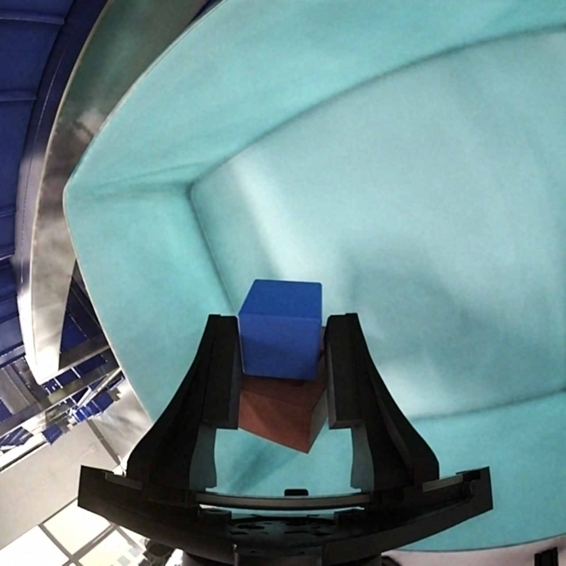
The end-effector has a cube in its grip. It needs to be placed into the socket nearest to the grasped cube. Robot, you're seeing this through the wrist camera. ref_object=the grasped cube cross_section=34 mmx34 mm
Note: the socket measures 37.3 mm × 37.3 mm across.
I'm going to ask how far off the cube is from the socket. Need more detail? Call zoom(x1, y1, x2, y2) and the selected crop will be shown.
zoom(220, 280, 410, 470)
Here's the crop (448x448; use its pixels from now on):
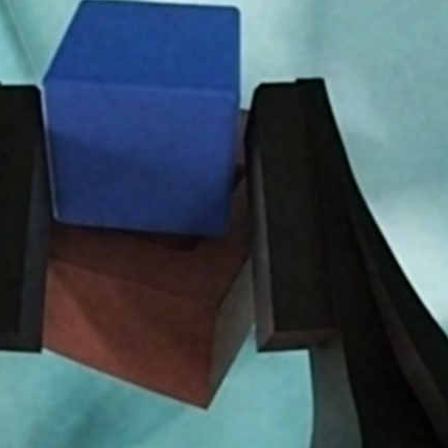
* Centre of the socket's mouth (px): (148, 186)
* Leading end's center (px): (149, 177)
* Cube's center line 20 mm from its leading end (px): (149, 100)
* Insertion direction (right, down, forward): [0.00, 0.95, 0.32]
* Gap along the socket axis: 9 mm
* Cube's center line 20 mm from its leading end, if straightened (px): (150, 93)
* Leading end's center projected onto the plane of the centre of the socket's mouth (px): (149, 212)
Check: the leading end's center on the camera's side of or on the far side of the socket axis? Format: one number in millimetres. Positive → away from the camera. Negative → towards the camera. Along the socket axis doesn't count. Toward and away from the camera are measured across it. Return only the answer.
-10
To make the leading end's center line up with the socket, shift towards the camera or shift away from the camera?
Away
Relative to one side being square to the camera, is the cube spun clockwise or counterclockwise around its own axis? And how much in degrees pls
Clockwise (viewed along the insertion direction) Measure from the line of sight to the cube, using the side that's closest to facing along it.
7° clockwise
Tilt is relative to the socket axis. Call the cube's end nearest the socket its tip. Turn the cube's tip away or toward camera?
toward
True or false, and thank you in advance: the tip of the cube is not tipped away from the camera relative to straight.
False
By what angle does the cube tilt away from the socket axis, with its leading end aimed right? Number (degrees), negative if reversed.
0
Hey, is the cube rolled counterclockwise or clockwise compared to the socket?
Counterclockwise
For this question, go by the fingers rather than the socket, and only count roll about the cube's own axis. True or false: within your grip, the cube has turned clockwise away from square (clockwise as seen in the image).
True
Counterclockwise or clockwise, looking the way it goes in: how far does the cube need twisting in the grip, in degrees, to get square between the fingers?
counterclockwise, 6 degrees
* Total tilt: 8°
